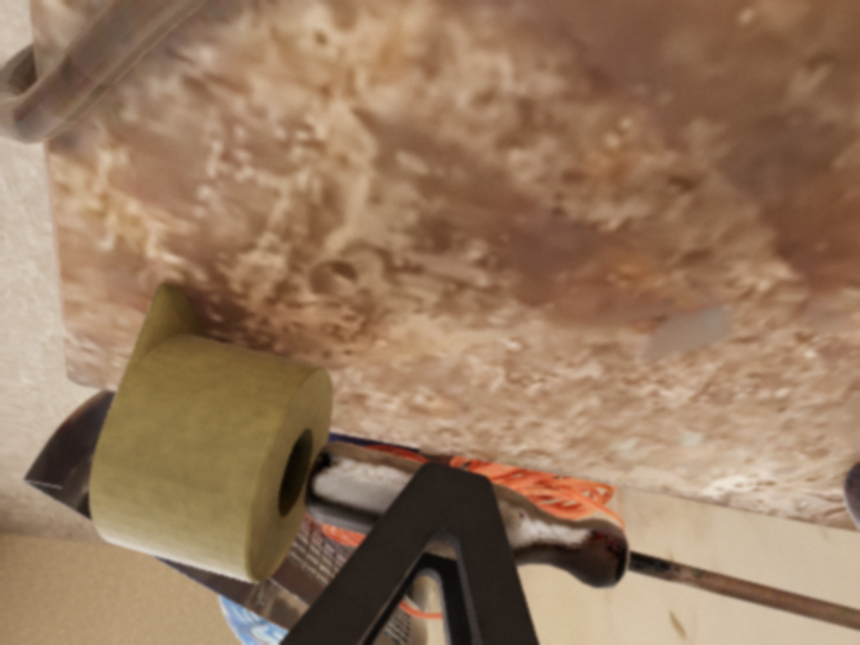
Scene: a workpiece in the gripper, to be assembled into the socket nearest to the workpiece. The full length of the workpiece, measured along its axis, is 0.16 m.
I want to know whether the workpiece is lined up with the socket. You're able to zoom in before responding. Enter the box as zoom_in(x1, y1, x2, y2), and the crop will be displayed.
zoom_in(240, 225, 660, 645)
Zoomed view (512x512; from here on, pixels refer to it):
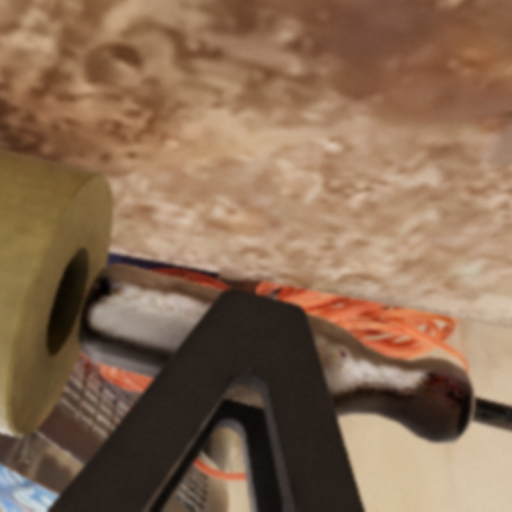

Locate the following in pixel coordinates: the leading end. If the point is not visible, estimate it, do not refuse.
(85, 305)

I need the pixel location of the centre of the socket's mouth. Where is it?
(69, 300)

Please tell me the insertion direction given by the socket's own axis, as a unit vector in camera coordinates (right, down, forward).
[-0.97, -0.22, 0.10]

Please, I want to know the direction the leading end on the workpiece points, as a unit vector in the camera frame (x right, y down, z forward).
[-0.97, -0.23, 0.08]

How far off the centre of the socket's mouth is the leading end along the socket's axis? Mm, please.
3 mm

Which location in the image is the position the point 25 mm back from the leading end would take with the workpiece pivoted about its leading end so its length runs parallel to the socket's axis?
(219, 340)

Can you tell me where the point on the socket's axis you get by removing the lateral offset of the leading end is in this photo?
(84, 304)

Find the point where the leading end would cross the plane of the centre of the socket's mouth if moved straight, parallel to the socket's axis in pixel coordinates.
(71, 301)

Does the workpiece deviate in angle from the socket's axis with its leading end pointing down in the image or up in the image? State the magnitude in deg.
0.0 degrees
